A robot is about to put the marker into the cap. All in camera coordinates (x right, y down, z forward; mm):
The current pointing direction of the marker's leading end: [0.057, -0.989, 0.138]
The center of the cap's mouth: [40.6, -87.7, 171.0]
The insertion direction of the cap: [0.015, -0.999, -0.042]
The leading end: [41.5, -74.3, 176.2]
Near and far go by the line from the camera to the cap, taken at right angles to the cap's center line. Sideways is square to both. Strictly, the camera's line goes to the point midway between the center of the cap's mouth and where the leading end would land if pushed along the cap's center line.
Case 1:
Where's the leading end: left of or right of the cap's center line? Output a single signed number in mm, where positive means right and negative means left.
0.1

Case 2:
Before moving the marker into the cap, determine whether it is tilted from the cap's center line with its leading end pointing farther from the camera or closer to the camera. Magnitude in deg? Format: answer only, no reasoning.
farther, 11 degrees

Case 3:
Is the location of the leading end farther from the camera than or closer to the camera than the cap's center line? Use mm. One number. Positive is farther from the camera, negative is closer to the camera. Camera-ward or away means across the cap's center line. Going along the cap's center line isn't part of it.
4.8
